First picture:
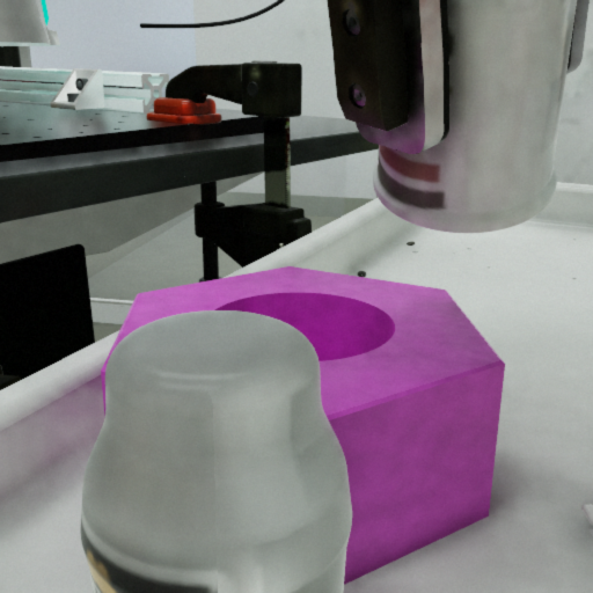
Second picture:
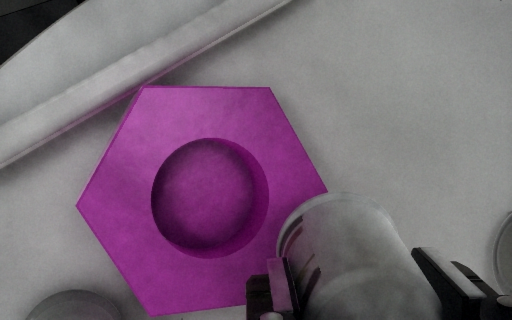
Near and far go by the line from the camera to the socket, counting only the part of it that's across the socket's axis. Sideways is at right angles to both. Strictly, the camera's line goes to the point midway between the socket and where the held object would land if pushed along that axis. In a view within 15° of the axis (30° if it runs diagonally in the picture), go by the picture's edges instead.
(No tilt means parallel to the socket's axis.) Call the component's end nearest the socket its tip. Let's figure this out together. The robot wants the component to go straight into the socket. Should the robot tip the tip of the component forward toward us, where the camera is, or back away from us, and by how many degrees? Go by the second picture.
Forward toward us, 9 degrees.
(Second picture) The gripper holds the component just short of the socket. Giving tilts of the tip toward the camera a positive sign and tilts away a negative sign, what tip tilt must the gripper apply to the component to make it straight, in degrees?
+9°
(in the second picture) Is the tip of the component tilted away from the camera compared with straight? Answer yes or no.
yes
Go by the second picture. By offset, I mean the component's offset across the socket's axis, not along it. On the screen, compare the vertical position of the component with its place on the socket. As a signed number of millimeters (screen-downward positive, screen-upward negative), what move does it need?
-0.6 mm
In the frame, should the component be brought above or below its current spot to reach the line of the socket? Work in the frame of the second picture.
Above
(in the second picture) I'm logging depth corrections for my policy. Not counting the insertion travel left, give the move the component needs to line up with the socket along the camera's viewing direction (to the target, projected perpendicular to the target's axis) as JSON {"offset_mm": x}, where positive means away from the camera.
{"offset_mm": -40.7}
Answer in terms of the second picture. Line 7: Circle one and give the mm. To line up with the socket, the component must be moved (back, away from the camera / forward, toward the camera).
Forward, toward the camera, 40.7 mm
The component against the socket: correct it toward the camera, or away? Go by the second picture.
toward the camera
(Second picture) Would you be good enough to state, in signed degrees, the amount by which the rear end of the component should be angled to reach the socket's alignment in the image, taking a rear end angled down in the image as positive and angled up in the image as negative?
-20°
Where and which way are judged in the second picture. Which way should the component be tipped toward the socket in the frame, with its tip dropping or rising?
dropping
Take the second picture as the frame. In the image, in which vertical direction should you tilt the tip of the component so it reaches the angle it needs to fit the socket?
Down
